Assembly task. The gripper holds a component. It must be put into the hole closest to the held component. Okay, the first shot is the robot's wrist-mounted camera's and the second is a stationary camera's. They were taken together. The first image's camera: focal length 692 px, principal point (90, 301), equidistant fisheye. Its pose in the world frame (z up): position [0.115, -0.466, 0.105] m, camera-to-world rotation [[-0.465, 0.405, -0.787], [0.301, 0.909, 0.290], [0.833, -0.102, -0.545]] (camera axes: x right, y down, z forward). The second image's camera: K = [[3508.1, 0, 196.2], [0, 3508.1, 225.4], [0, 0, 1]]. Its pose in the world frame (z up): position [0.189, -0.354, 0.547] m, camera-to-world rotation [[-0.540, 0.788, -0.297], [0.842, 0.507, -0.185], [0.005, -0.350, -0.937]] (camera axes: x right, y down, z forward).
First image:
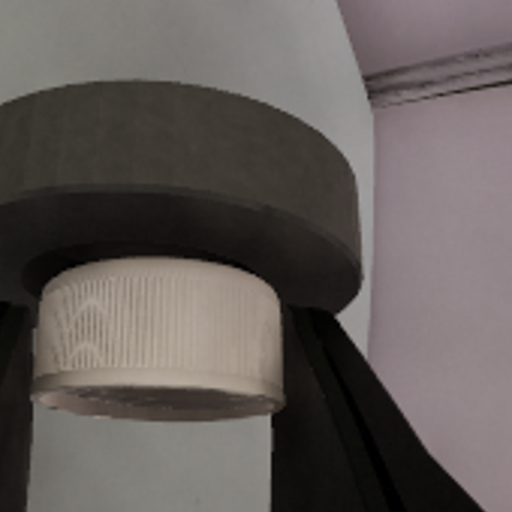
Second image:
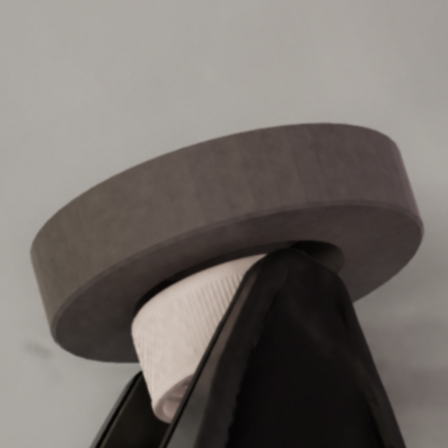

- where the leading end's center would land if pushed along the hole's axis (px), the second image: (221, 282)
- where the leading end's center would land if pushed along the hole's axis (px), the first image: (161, 279)
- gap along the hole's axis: 1.9 mm
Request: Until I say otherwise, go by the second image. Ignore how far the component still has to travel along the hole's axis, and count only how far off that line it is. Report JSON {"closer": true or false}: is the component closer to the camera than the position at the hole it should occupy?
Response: {"closer": true}
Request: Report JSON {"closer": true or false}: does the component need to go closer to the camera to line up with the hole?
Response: {"closer": false}
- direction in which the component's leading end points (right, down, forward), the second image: [-0.30, -0.89, 0.34]
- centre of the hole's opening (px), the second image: (239, 287)
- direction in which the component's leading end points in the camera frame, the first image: [0.06, -0.96, 0.28]
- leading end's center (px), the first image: (160, 294)
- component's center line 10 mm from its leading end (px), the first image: (157, 373)
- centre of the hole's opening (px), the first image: (142, 290)
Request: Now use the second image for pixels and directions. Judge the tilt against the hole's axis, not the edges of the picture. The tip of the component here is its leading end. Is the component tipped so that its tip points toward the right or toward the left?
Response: Its tip points toward the left.
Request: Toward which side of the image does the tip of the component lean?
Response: Left
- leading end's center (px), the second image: (224, 294)
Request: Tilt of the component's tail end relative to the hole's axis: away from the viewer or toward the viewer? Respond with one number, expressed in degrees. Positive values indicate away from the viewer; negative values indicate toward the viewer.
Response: 0
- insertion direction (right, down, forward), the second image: [-0.26, -0.90, 0.34]
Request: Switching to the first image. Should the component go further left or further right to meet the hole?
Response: left
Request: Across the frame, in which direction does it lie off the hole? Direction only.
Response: right
